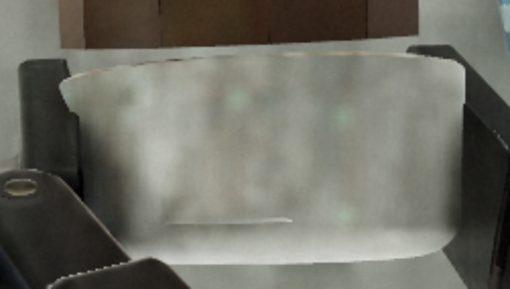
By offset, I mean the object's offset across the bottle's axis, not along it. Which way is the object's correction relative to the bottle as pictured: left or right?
Left
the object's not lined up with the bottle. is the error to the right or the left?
to the right
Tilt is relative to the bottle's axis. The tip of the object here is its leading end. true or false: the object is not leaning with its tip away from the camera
false
